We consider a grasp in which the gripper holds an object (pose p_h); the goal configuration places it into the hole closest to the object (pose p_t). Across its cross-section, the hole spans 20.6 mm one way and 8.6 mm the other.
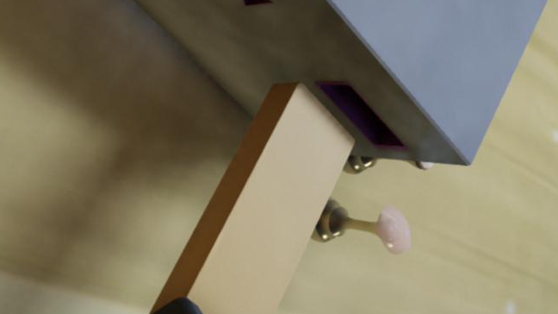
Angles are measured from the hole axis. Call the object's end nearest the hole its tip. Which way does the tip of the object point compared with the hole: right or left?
Left

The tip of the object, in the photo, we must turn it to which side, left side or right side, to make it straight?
right

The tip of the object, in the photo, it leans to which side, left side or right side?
left

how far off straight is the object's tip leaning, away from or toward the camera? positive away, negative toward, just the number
+3°

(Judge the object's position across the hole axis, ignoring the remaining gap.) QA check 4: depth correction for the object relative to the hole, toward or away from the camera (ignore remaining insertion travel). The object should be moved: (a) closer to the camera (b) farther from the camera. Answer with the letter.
b

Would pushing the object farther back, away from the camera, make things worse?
No

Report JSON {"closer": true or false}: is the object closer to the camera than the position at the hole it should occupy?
{"closer": true}

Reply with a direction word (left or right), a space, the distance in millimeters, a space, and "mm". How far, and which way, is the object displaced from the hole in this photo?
left 8.5 mm

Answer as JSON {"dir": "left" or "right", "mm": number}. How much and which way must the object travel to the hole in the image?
{"dir": "right", "mm": 8.5}
